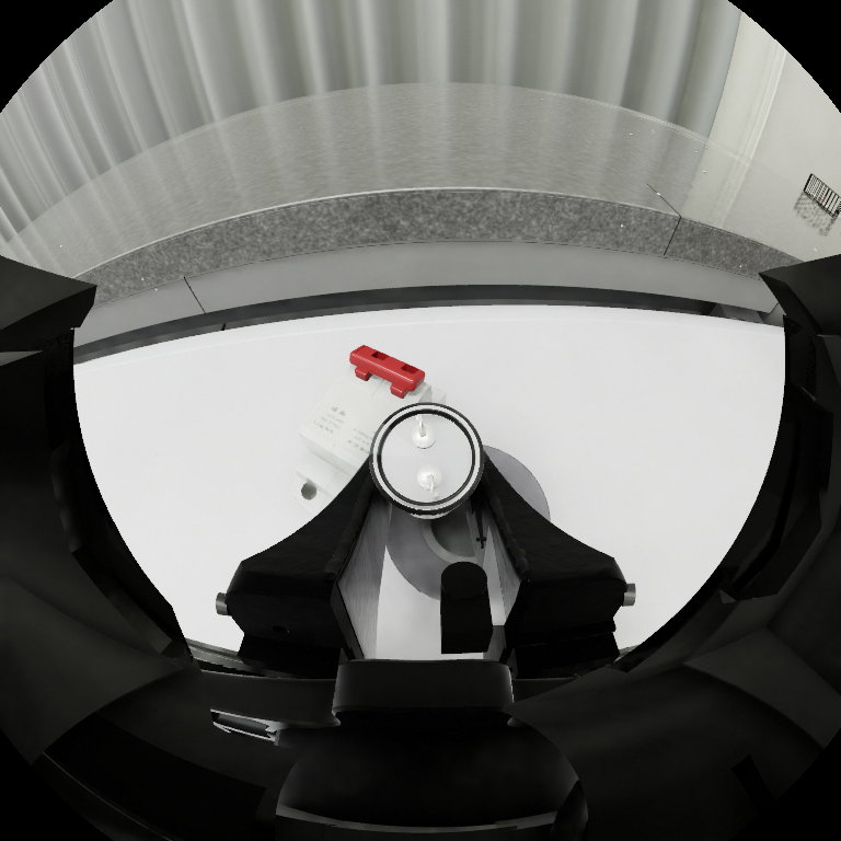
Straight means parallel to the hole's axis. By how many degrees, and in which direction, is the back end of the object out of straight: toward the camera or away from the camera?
12°, toward the camera
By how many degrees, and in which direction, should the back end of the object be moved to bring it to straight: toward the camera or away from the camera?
12°, away from the camera
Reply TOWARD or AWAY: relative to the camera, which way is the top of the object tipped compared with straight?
TOWARD
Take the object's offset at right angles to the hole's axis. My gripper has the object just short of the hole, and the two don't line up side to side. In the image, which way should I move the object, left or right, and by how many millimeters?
Right, 17.1 mm
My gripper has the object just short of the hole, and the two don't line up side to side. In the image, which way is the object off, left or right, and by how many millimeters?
Left, 17.1 mm
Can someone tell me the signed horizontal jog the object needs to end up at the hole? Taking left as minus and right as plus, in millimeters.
+17.1 mm
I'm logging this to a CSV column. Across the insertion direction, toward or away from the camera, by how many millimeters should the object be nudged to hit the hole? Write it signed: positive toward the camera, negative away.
7.7
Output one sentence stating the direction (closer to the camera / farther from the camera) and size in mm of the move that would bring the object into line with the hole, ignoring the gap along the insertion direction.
Move it 7.7 mm closer to the camera.
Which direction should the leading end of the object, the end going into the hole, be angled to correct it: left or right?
right
